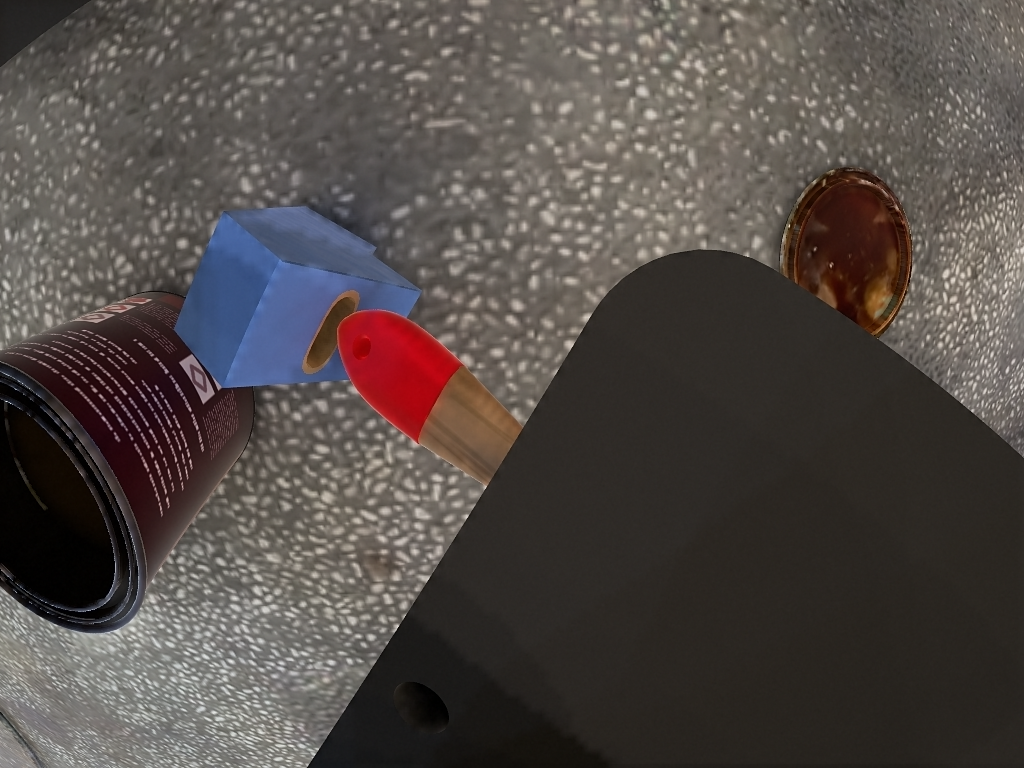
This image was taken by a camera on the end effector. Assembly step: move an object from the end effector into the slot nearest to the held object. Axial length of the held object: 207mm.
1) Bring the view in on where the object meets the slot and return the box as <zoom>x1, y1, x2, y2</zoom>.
<zoom>290, 210, 590, 510</zoom>
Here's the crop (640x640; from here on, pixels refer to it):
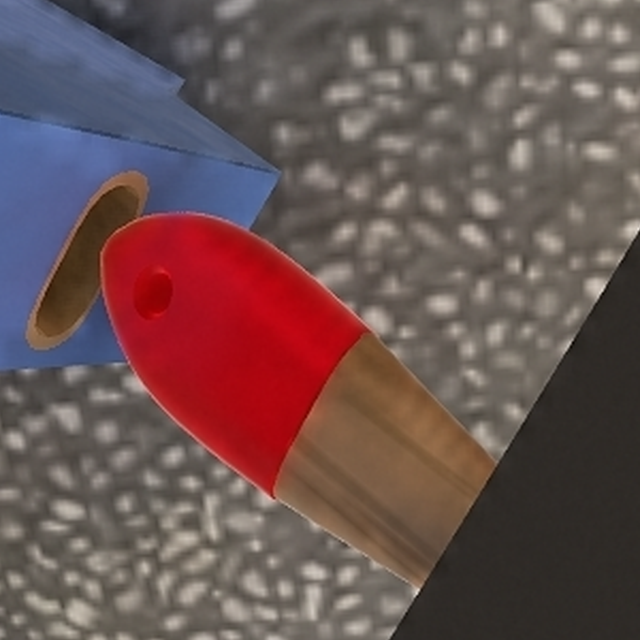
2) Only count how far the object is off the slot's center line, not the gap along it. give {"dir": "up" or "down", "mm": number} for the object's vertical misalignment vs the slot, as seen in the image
{"dir": "up", "mm": 5}
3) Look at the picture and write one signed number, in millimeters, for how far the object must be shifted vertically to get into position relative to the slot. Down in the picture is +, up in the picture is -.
+5 mm
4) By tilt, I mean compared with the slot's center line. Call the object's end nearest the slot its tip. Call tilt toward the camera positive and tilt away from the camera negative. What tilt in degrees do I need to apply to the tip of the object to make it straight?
+10°
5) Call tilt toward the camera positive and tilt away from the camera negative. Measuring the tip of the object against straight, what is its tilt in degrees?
-10°
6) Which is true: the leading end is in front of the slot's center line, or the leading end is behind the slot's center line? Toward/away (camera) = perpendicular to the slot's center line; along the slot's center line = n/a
Behind
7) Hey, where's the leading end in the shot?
(116, 243)
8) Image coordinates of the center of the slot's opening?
(86, 262)
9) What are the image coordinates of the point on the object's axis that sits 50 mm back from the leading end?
(336, 428)
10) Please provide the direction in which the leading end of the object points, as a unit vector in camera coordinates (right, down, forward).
[-0.73, -0.54, 0.42]
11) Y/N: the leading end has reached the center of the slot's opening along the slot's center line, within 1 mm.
Yes
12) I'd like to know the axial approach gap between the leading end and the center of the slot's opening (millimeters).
1 mm
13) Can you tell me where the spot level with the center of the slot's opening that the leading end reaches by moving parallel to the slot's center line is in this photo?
(113, 240)
